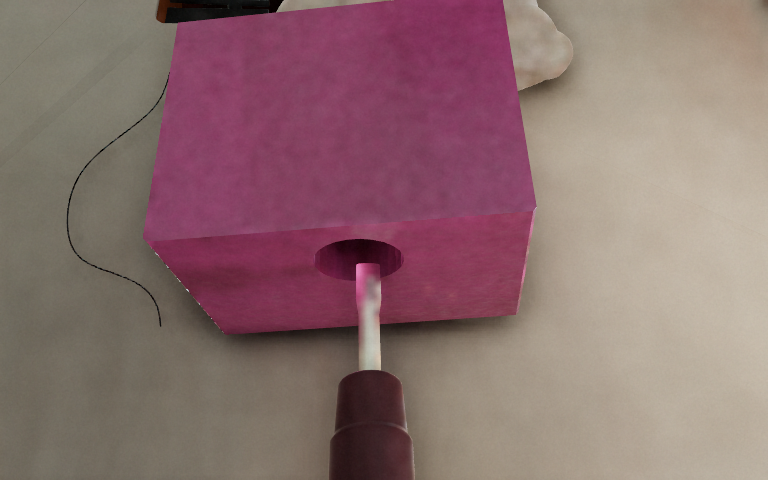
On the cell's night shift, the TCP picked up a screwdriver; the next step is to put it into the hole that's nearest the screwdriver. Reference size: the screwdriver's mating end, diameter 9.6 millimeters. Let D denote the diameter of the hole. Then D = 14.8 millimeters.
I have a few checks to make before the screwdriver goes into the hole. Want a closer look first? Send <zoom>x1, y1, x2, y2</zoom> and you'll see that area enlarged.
<zoom>170, 160, 490, 480</zoom>
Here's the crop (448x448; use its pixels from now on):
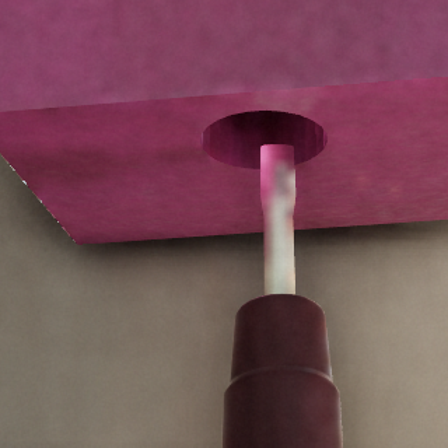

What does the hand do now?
Tilt the screwdriver's rear end 12° to the far side, pivoting on its leading end. Then slide it straight in.

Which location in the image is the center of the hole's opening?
[264, 141]

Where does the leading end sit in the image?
[277, 146]

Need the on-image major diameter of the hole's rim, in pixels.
128 px

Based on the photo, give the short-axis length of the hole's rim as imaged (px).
59 px

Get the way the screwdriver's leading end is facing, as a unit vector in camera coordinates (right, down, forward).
[-0.03, -0.75, 0.66]

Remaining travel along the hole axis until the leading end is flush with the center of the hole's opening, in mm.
0.5 mm

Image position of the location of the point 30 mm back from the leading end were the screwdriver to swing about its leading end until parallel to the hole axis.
[282, 409]

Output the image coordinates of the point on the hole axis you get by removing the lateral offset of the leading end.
[264, 145]

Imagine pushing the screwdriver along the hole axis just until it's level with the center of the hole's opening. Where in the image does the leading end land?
[277, 142]
